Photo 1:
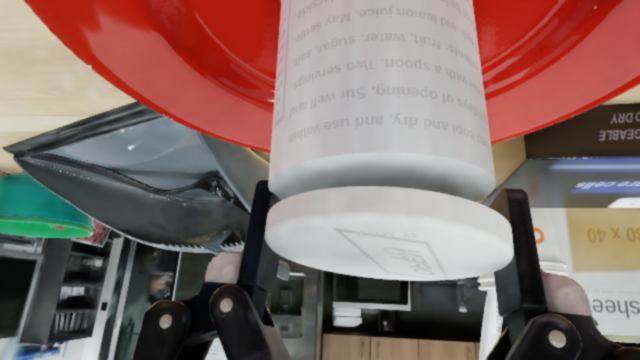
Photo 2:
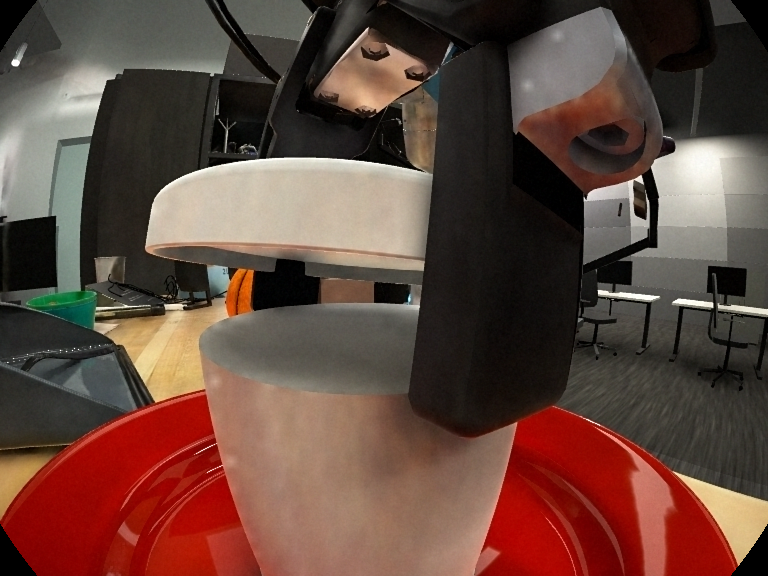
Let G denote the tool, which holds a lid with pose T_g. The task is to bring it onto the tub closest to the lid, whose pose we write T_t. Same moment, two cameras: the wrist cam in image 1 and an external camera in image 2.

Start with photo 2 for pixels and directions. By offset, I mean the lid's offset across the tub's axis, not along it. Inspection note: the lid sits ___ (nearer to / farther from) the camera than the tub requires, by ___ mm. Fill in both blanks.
Nearer to, 4.3 mm
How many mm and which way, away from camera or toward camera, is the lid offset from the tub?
4.3 mm toward the camera.
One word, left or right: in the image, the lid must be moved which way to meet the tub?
right
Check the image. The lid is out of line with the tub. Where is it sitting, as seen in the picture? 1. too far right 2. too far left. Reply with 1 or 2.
2
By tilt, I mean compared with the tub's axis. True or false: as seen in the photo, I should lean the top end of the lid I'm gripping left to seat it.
True
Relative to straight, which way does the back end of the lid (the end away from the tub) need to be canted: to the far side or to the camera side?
Camera side
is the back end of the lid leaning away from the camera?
yes
